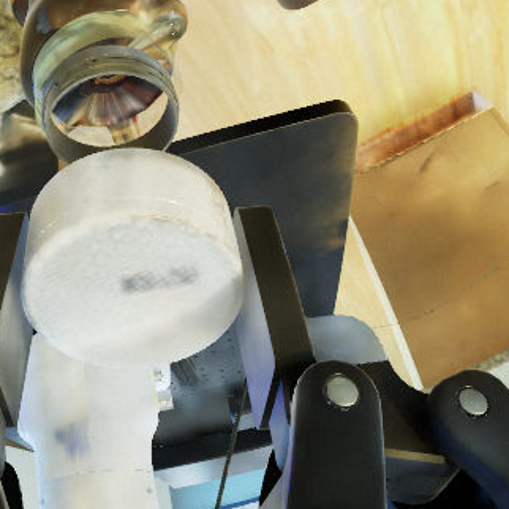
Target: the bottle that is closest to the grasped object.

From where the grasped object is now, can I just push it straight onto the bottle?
Not yet. Swing the grasped object's tail end 4 degrees right and 13 degrees away from the camera, pivoting on its leading end. Then slide it straight on.
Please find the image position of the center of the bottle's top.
x=112, y=127
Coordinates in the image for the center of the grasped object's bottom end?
x=130, y=235
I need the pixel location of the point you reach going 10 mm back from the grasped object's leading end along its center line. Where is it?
x=131, y=269
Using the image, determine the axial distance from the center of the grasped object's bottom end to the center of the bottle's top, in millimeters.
34
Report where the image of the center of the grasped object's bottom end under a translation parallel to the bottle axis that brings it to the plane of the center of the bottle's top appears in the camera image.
x=112, y=127
